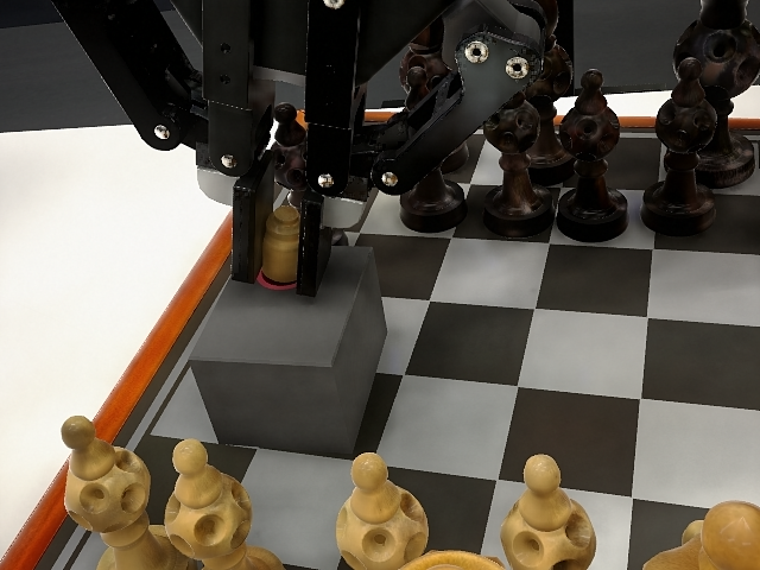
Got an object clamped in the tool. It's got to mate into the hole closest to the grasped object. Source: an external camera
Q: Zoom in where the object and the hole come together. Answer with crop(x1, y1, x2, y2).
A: crop(210, 170, 360, 320)
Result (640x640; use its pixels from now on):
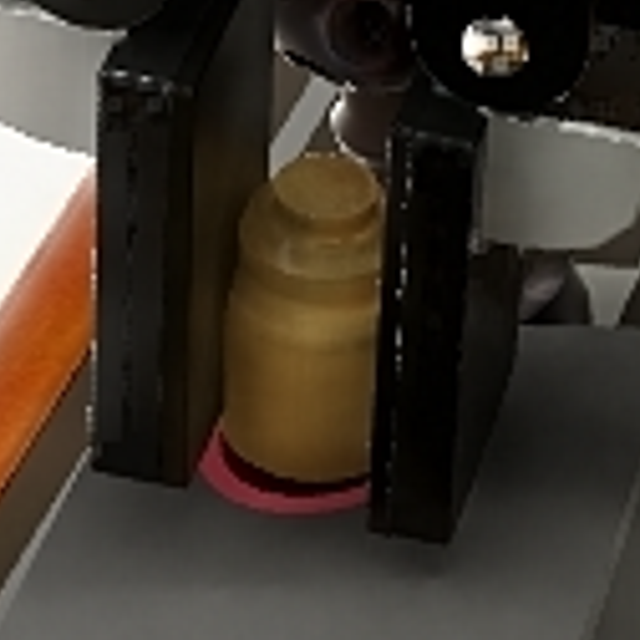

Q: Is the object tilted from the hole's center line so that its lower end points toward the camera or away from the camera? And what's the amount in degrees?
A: away, 7°

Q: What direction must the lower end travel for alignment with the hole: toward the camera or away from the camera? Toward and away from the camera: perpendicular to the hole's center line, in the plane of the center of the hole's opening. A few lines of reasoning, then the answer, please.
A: Lower end at (313, 423), hole at (328, 425)
Gap along the axis ≈ 2.0 mm
Pushed straight in, it lands at (318, 444)
Its miss has a component of 15.5 px toward the camera
Scale that way ≈ 7.76 px/mm
Offset = 15.5 / 7.76 = 2.0 mm
Answer: away
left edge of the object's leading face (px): (219, 431)
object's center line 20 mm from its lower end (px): (324, 220)
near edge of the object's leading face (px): (326, 487)
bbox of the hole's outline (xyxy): [220, 357, 437, 496]
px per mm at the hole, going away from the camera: 7.7
